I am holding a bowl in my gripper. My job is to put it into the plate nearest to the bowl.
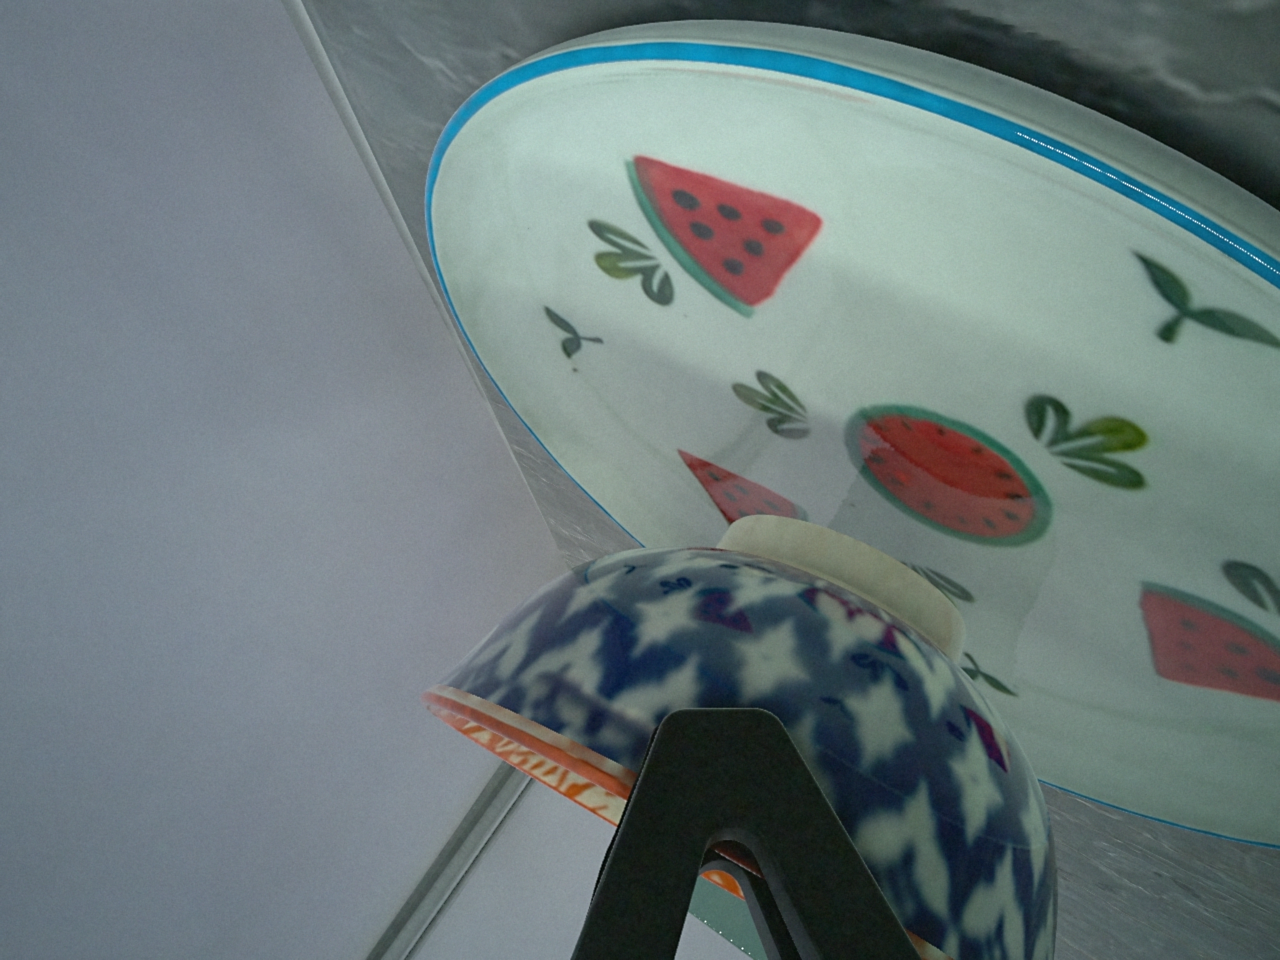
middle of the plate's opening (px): (867, 534)
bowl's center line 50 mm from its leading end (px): (730, 820)
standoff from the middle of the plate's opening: 0.7 cm
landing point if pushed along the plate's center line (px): (862, 551)

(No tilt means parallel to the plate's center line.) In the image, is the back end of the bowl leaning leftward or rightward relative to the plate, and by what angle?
Rightward, 6.1°

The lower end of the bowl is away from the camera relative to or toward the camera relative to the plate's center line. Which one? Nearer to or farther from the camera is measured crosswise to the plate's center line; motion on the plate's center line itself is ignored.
away

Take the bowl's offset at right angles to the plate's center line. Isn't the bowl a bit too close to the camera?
No

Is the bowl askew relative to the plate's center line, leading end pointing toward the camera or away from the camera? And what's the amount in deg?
toward, 0.1°

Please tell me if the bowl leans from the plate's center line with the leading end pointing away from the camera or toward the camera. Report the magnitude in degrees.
toward, 0.1°
